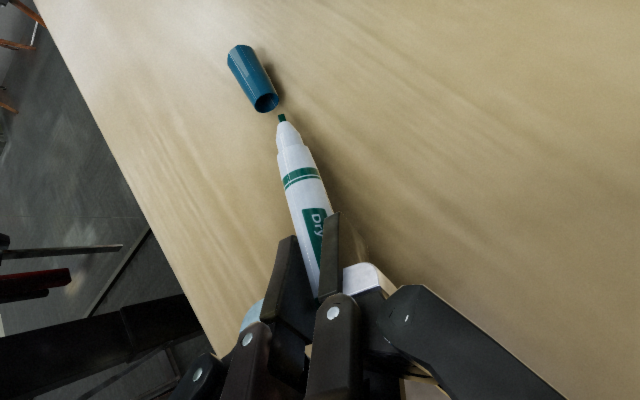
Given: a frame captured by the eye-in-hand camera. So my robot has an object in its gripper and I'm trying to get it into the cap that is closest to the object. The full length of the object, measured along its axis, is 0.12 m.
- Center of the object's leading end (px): [280, 114]
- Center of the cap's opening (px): [266, 103]
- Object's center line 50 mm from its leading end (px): [308, 203]
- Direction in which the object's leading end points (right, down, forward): [-0.30, -0.88, 0.36]
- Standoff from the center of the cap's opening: 11.9 mm
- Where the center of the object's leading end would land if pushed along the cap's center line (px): [270, 98]
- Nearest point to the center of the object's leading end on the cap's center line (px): [276, 119]

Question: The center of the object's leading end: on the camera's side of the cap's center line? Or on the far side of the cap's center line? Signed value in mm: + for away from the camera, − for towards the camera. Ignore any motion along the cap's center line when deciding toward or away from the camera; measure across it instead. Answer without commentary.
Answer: -1.9

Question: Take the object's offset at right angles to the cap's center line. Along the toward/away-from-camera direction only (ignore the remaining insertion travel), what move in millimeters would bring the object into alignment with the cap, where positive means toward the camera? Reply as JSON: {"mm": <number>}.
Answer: {"mm": -1.9}

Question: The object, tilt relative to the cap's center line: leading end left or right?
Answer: Right
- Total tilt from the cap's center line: 10.3°
